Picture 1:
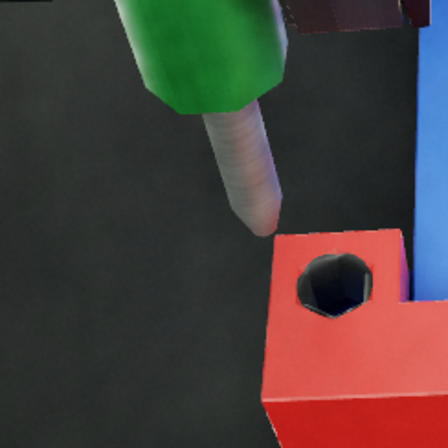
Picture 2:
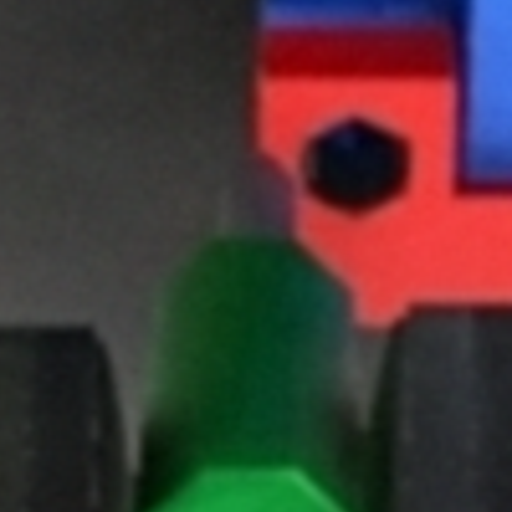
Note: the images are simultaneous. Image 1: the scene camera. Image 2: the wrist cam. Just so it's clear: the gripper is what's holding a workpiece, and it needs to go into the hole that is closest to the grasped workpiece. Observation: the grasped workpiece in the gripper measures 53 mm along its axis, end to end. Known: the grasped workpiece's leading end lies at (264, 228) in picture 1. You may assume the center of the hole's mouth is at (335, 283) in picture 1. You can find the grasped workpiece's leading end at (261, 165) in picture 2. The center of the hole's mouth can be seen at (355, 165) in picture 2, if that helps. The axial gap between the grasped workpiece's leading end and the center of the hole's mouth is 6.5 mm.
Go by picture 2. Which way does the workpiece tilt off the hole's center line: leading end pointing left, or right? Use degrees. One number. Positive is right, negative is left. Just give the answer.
-0.5
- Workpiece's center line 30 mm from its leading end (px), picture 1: (205, 22)
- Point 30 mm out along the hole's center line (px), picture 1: (287, 108)

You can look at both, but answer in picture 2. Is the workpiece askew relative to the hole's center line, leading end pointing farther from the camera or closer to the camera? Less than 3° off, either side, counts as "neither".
Farther

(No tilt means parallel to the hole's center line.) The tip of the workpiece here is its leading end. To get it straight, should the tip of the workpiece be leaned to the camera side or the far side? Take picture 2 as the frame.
Lean it 3.8° to the camera side.
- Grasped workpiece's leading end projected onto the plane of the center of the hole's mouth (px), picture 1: (275, 261)
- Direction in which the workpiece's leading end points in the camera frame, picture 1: [0.09, 0.55, 0.83]

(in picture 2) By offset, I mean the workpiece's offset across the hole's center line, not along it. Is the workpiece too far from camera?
No

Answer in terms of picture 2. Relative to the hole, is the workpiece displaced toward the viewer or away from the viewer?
Toward the viewer
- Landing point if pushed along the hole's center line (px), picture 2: (263, 125)

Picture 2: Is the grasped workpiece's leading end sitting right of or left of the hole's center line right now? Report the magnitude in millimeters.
Left, 7.6 mm

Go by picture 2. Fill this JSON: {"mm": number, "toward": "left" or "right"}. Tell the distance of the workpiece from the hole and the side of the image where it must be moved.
{"mm": 7.6, "toward": "right"}

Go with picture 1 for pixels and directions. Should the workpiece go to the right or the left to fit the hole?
It should go to the right.

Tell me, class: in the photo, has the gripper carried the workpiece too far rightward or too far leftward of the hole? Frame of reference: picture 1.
It has carried it too far leftward.
